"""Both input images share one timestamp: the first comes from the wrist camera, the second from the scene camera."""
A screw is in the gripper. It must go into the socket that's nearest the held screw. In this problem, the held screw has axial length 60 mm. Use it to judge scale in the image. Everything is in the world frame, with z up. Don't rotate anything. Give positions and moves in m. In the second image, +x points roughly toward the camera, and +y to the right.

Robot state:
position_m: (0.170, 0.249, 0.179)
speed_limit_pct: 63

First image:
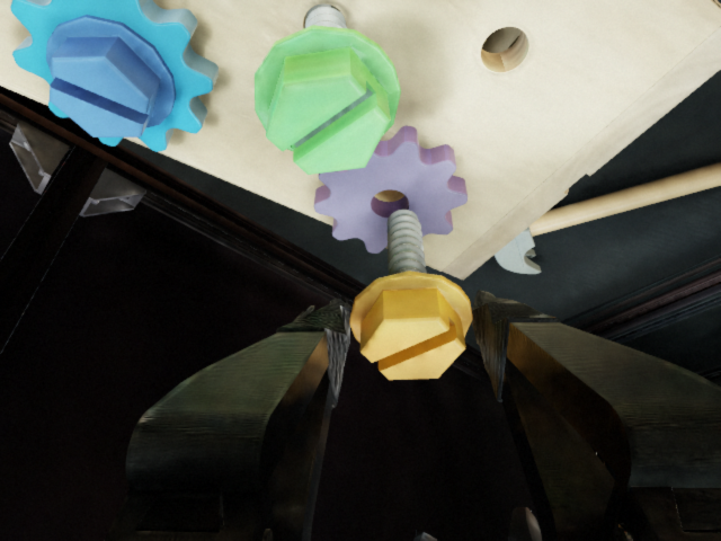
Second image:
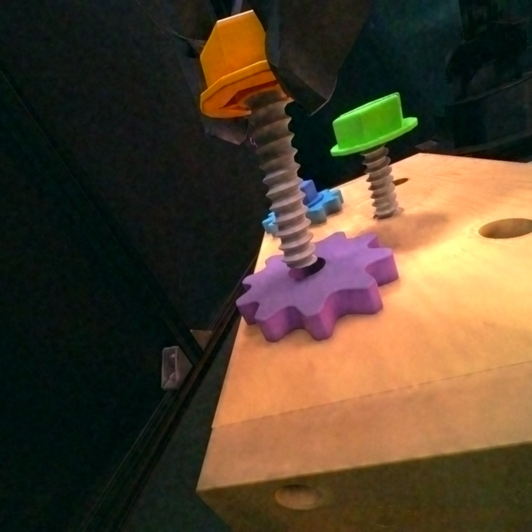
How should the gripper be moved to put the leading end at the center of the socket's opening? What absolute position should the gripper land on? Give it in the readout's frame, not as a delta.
(0.164, 0.250, 0.174)
